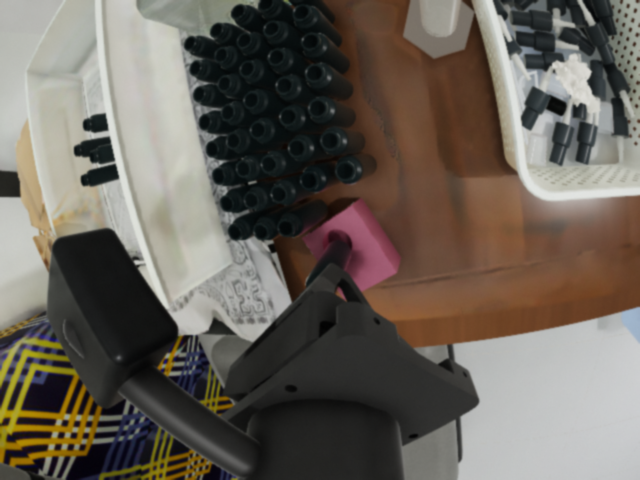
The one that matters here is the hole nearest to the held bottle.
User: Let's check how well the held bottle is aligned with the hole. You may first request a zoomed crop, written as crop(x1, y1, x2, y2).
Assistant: crop(300, 200, 400, 300)
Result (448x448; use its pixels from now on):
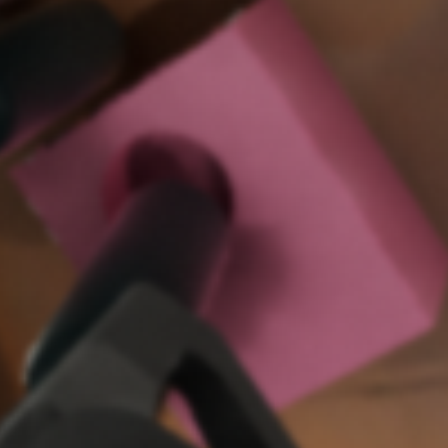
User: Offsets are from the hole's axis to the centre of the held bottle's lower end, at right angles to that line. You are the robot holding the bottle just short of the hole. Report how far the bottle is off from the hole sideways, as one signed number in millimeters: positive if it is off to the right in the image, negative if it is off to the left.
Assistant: +3 mm
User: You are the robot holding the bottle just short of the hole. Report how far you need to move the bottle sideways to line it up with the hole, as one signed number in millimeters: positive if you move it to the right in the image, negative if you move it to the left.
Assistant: -3 mm
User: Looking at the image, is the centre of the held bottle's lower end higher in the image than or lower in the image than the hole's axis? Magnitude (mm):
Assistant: Lower, 4 mm
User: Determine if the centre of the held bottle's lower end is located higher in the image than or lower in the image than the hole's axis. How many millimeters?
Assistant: Lower, 4 mm
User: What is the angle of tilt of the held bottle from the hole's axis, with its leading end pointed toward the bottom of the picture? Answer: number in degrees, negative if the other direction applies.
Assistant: -3
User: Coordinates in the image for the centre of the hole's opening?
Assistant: (166, 198)
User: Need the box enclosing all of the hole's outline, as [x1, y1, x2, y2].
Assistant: [100, 131, 233, 263]
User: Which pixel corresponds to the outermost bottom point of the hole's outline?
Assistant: (165, 263)
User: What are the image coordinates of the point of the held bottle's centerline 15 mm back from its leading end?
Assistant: (155, 270)
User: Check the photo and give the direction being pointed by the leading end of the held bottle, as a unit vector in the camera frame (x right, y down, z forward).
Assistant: [0.25, -0.34, 0.91]
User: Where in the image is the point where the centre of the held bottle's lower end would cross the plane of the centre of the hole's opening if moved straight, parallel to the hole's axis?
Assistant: (182, 223)
